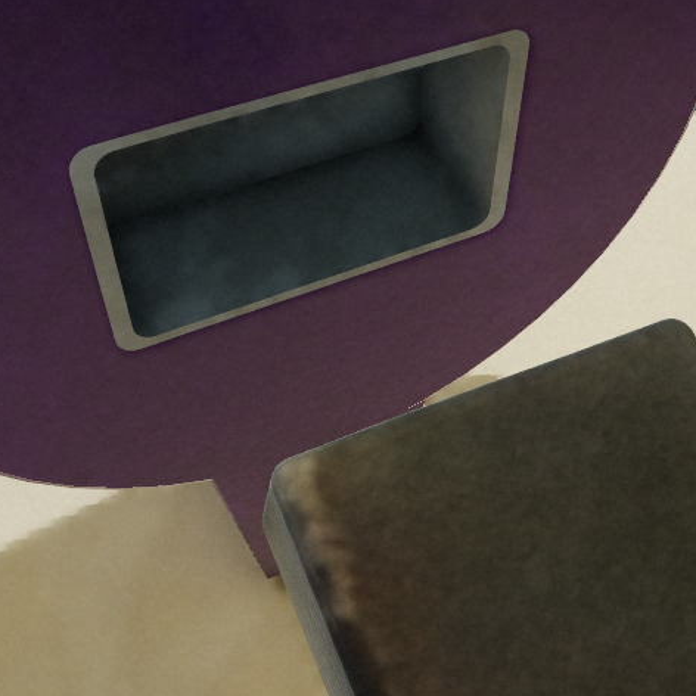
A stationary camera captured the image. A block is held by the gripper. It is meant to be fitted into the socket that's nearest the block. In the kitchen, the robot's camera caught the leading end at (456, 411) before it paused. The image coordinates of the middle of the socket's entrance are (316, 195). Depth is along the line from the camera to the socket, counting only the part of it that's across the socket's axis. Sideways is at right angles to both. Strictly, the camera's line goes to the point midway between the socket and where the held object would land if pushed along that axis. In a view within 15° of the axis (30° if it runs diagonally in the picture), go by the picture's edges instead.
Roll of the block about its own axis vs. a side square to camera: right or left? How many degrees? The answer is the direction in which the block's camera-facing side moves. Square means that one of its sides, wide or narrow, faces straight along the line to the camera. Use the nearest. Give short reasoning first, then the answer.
Across its leading end, its midline runs from (260, 489) to (636, 340)
Square to the camera, that would run from (266, 498) to (651, 322)
So it's rolled about 17° right
Answer: Right, 17°
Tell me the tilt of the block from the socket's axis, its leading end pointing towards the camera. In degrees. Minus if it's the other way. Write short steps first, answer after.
If it were straight, the block would be seen about 62° from end-on
It's seen about 81° from end-on
Its tail end leans 81 - 62 = 19° away from the camera, so its leading end points towards the camera
Answer: +19
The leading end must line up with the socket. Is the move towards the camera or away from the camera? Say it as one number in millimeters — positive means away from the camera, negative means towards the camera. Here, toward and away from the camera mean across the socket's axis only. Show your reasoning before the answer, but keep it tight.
Leading end at (456, 411), socket at (316, 195)
Gap along the axis ≈ 36.8 mm
Pushed straight in, it lands at (328, 204)
Its miss has a component of 13.5 px away from the camera
Scale that way ≈ 4.87 px/mm
Offset = 13.5 / 4.87 = 2.8 mm
Answer: -2.8
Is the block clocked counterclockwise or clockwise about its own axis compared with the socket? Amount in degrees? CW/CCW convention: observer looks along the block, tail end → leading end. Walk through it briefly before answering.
Across its leading end, its midline runs from (260, 489) to (636, 340)
Matched to the socket, that would run from (260, 488) to (634, 342)
So it's rolled about 2° counterclockwise
Answer: Counterclockwise, 2°
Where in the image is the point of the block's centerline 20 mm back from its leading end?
(534, 577)
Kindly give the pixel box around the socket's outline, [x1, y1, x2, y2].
[90, 34, 515, 343]
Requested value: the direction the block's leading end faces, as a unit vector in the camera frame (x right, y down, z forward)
[-0.39, -0.87, 0.30]
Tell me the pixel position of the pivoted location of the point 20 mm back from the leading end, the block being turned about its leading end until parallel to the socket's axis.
(547, 558)
